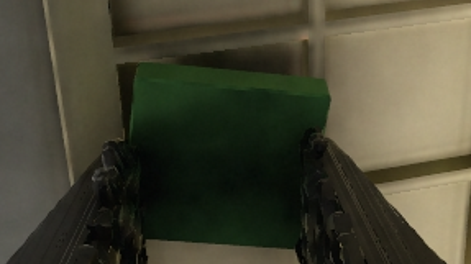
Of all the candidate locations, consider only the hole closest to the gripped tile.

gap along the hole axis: 0.32 cm

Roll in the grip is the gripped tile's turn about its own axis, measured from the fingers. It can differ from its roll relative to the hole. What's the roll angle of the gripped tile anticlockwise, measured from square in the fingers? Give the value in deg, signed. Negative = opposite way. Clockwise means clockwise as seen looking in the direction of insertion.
-8
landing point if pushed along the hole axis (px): [219, 136]

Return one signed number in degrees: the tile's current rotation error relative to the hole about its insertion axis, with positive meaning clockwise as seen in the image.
10

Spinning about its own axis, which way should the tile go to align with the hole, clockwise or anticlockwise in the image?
It should go anticlockwise.
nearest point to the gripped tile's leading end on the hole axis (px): [222, 147]

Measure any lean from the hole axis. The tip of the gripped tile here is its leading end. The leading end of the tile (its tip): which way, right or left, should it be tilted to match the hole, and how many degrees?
Left, 8°

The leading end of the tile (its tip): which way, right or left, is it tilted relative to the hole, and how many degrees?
Right, 8°
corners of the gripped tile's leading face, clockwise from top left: [138, 59], [327, 77], [298, 228], [124, 215]
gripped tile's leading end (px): [222, 148]
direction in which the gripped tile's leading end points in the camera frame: [-0.06, -0.34, 0.94]
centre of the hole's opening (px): [219, 134]
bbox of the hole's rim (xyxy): [113, 38, 311, 226]
